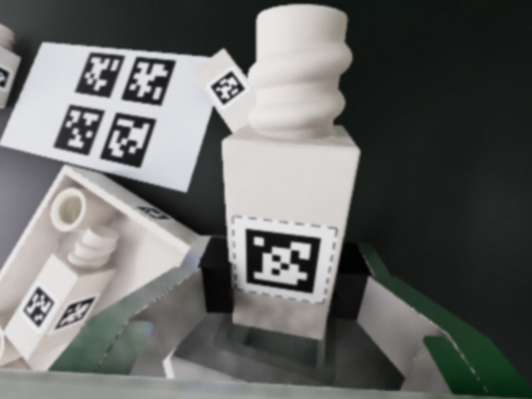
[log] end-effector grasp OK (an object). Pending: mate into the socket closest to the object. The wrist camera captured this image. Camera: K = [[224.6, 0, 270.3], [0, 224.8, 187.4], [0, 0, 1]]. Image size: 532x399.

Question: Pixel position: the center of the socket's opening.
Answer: (282, 308)
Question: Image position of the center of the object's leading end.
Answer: (282, 294)
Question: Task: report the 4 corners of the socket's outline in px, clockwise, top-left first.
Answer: (255, 268), (327, 285), (324, 370), (224, 338)
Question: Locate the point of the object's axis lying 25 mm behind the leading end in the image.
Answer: (285, 242)
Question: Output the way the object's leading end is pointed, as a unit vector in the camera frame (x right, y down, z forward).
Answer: [-0.03, 0.91, 0.42]
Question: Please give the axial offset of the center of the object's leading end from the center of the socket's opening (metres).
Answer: 0.0042
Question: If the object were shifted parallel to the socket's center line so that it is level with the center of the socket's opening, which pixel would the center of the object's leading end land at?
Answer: (281, 302)
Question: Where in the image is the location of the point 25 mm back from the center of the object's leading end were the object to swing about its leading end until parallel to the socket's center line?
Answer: (286, 242)
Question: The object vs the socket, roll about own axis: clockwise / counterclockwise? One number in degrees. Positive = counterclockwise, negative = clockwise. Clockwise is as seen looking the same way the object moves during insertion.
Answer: 5
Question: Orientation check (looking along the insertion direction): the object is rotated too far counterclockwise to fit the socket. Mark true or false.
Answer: True
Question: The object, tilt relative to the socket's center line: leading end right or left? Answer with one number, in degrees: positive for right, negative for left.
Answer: 1
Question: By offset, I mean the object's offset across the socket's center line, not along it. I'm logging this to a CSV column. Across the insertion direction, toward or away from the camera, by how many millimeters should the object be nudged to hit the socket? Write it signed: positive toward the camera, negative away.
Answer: 2.8
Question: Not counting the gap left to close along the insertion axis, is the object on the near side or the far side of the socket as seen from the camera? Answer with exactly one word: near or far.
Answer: far
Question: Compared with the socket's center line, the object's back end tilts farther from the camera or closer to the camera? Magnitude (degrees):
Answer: 0°
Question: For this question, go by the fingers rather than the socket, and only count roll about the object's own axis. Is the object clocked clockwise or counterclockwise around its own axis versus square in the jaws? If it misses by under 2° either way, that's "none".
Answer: Clockwise
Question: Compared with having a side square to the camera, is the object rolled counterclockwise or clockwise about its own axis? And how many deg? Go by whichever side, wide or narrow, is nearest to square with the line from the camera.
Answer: 4° clockwise
